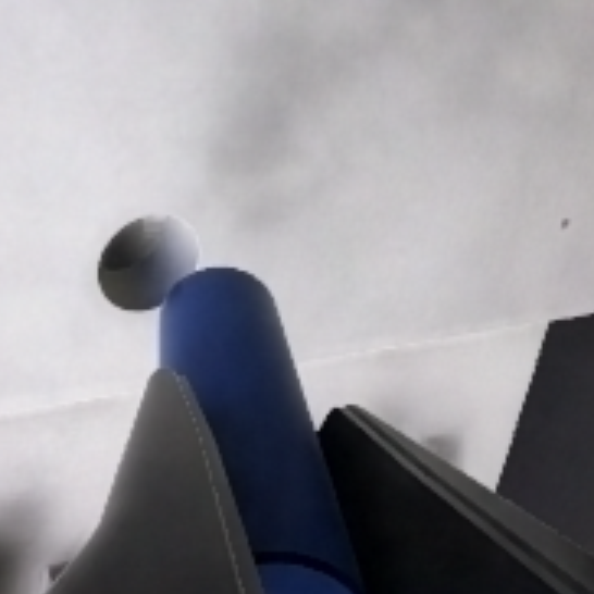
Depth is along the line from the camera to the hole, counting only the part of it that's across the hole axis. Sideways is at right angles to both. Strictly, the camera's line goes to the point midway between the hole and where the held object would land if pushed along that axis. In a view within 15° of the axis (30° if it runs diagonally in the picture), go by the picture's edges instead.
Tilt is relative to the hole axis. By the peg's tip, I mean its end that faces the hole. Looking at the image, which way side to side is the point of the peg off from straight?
Right

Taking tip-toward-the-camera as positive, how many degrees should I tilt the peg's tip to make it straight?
18 degrees

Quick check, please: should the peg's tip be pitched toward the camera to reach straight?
Yes

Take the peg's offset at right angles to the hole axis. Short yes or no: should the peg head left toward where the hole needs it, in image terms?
Yes

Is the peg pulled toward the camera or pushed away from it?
pulled
